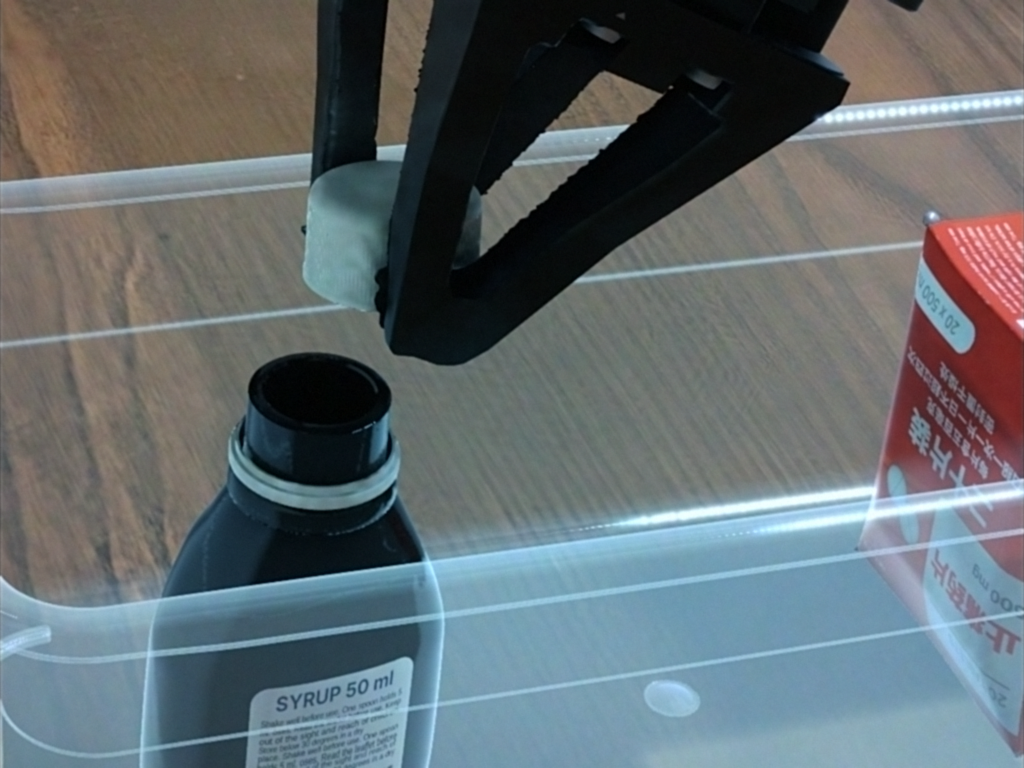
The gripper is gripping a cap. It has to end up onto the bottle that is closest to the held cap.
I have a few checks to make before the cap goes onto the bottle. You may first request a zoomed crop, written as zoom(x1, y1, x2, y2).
zoom(220, 130, 610, 520)
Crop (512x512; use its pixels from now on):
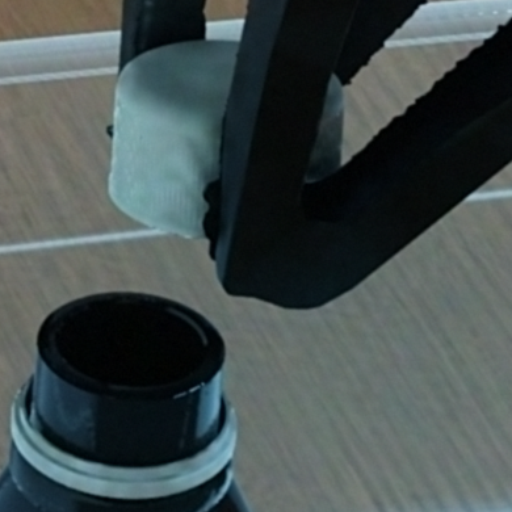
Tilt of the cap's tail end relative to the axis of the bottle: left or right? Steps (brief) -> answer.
Bottom at [225, 194]
10 mm back along its center line: [229, 122]
If it were straight, that would be at [232, 128]
The difference has a component of 3.9 px left
At about 7.93 px/mm, that's 3.9 / 7.93 = 0.5 mm
Its tail end leans asin(0.5 / 10) = 3° that way, so its bottom points right
=> Left
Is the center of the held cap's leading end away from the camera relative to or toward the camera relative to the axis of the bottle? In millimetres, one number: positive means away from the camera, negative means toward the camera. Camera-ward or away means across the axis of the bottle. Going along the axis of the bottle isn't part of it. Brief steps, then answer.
Bottom at [225, 194], bottle at [132, 341]
Gap along the axis ≈ 18.7 mm
Pushed straight on, it lands at [211, 314]
Its miss has a component of 35.2 px away from the camera
Scale that way ≈ 4.42 px/mm
Offset = 35.2 / 4.42 = 8.0 mm
=> 8.0
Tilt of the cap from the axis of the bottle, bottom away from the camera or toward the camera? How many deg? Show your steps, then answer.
Bottom at [225, 194]
10 mm back along its center line: [229, 122]
If it were straight, that would be at [232, 128]
The difference has a component of 6.4 px away from the camera
At about 4.18 px/mm, that's 6.4 / 4.18 = 1.5 mm
Its tail end leans asin(1.5 / 10) = 9° that way, so its bottom points toward the camera
=> Toward, 9 deg
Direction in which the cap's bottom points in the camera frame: [-0.07, 0.90, 0.44]
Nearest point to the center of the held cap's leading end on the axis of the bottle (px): [143, 220]
